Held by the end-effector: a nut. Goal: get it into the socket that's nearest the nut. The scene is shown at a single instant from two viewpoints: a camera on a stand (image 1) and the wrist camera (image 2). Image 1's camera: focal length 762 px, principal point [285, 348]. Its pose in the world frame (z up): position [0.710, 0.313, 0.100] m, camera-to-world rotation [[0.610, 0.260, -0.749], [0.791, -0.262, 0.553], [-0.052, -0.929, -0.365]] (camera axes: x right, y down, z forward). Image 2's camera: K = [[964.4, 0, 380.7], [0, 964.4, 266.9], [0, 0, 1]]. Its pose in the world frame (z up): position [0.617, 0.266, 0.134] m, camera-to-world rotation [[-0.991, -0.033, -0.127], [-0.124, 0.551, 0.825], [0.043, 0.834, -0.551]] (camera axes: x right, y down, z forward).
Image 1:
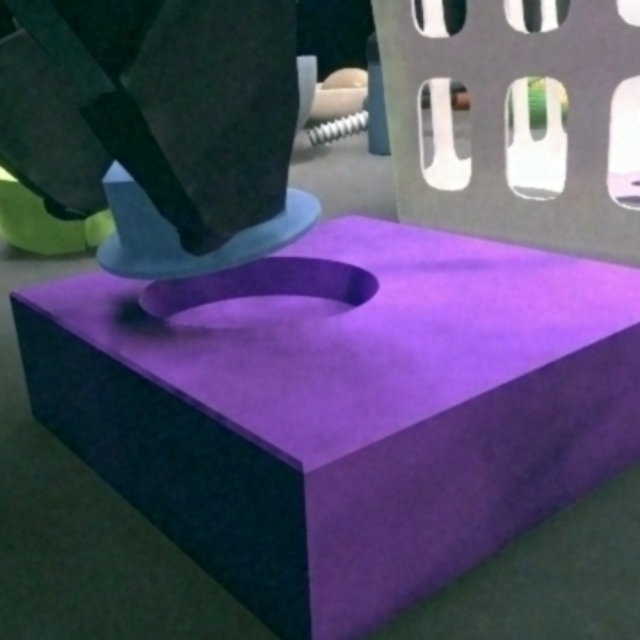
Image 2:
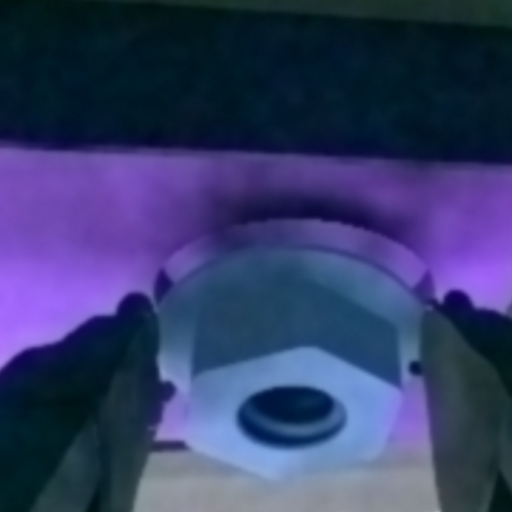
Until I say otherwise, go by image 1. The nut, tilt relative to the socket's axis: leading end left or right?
right

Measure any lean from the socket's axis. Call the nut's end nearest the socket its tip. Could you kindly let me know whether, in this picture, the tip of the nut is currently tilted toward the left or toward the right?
The tip is tilted toward the right.

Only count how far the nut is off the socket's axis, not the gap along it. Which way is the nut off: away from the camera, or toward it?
toward

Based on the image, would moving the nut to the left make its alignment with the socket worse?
Yes

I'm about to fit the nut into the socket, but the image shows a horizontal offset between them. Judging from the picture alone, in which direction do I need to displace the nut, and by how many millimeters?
Right, 7 mm.

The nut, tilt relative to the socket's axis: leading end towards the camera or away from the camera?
away

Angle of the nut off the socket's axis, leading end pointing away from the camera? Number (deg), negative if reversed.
6

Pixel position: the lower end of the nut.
[210, 234]

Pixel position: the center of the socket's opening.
[259, 287]

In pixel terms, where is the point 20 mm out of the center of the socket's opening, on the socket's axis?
[250, 162]

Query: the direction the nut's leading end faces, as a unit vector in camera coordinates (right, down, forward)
[0.19, 0.87, 0.46]

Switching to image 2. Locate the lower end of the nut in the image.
[291, 336]

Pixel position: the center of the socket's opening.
[296, 302]

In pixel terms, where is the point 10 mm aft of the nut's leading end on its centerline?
[291, 401]

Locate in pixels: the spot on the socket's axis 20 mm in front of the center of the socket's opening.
[295, 436]

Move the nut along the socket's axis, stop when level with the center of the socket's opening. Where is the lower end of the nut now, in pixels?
[292, 266]

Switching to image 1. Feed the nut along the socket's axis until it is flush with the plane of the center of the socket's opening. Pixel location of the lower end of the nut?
[216, 301]

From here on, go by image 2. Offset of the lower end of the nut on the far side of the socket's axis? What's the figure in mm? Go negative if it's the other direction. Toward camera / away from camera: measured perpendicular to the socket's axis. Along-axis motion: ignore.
-9

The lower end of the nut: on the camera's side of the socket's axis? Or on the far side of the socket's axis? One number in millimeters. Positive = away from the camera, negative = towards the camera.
-9
